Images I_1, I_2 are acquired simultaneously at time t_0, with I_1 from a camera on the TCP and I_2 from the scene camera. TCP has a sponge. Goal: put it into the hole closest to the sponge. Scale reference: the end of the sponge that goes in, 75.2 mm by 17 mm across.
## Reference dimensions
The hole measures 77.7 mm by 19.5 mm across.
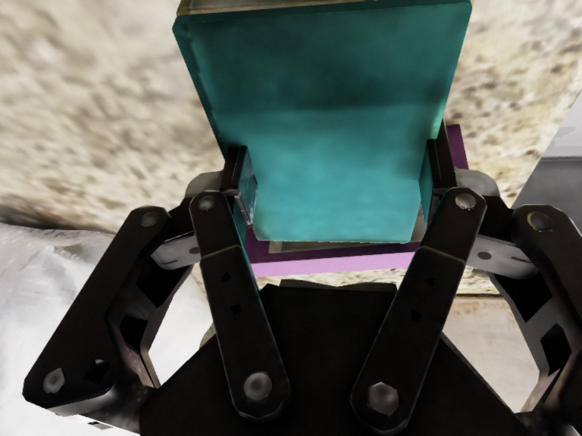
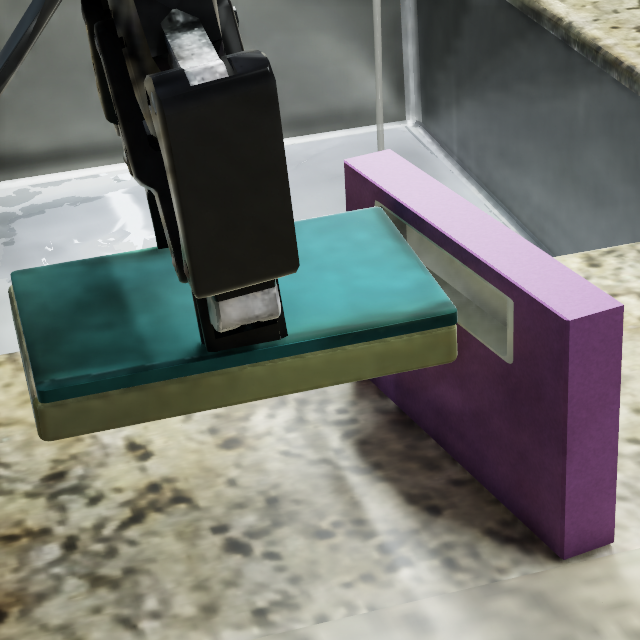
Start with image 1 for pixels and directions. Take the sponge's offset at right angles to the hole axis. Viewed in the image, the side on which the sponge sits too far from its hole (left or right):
Left

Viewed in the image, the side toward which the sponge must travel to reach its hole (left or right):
Right

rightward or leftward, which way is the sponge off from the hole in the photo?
leftward

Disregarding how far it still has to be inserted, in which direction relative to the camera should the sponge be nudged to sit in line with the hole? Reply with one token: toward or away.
away

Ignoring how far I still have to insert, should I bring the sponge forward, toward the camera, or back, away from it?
I should bring it back.

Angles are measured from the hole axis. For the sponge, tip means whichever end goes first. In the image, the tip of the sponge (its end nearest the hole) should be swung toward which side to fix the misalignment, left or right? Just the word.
right
